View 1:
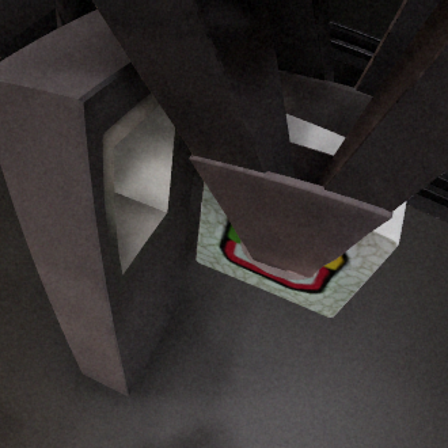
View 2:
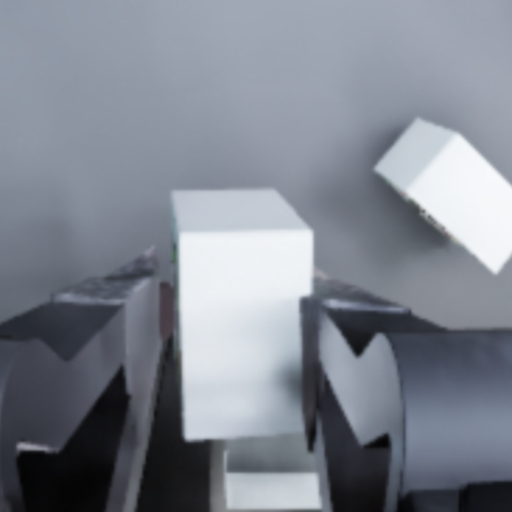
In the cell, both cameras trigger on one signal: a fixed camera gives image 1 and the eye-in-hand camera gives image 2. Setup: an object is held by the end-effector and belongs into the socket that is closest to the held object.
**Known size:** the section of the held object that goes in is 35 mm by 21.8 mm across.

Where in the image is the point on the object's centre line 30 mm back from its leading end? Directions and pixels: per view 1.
(345, 238)

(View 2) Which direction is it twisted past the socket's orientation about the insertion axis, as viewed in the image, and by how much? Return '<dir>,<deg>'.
counterclockwise,7

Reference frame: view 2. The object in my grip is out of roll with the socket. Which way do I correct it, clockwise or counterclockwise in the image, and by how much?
Clockwise, by 7°.

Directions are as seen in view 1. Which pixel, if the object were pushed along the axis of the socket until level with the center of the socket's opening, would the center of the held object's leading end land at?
(169, 166)

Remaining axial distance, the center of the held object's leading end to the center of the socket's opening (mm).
12.3 mm

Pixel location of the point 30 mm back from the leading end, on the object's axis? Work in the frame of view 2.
(233, 242)

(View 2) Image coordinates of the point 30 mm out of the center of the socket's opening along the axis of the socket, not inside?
(293, 312)

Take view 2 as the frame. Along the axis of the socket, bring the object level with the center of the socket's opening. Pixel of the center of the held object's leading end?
(232, 449)

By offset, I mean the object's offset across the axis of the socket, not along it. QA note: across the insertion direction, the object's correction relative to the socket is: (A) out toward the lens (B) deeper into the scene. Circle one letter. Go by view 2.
A

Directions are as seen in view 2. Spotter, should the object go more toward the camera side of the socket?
Yes

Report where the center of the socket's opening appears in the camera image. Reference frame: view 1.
(146, 187)

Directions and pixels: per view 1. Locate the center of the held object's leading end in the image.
(218, 185)

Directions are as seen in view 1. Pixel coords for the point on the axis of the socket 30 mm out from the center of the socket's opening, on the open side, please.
(281, 243)

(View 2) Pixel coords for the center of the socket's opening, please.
(284, 455)

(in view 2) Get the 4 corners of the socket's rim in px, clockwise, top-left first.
(225, 410), (331, 412), (356, 508), (224, 508)

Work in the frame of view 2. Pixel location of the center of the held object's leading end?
(233, 394)

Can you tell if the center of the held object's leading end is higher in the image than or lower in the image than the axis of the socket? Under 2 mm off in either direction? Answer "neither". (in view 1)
Higher
